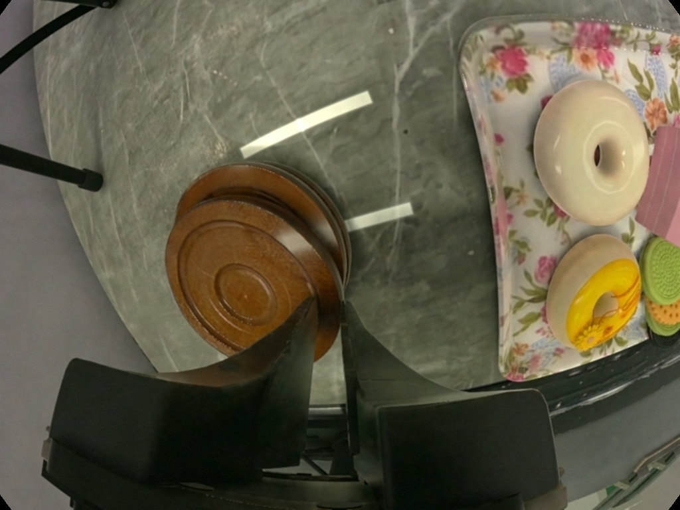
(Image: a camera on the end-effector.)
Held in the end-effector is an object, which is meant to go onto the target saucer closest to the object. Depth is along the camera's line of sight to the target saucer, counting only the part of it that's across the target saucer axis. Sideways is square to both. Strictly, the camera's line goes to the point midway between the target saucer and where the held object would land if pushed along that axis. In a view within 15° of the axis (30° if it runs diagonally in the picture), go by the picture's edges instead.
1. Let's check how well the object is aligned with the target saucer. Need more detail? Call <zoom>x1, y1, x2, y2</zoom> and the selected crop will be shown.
<zoom>80, 100, 420, 440</zoom>
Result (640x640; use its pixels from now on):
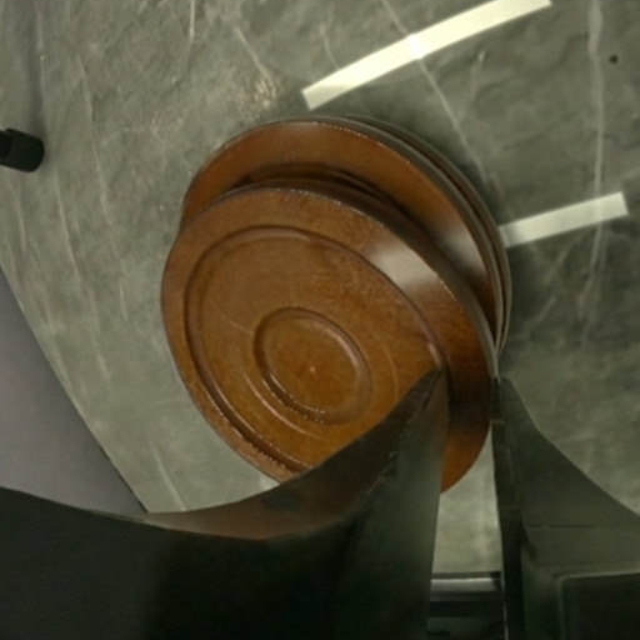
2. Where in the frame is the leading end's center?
[320, 355]
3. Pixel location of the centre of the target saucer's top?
[312, 308]
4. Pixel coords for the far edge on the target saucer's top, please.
[236, 394]
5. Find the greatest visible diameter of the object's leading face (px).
353 px
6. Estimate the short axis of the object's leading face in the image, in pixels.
265 px
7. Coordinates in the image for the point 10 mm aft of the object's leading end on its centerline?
[305, 372]
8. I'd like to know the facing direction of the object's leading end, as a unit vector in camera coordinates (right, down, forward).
[0.20, -0.42, 0.89]
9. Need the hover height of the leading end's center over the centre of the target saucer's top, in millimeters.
2.4 mm
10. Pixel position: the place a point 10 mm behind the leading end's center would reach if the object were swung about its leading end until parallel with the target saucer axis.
[305, 372]
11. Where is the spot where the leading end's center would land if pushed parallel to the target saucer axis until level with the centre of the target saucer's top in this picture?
[324, 351]
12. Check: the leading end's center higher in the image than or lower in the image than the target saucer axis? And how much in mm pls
lower, 11.5 mm
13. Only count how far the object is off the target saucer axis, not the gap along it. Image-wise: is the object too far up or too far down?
Too far down
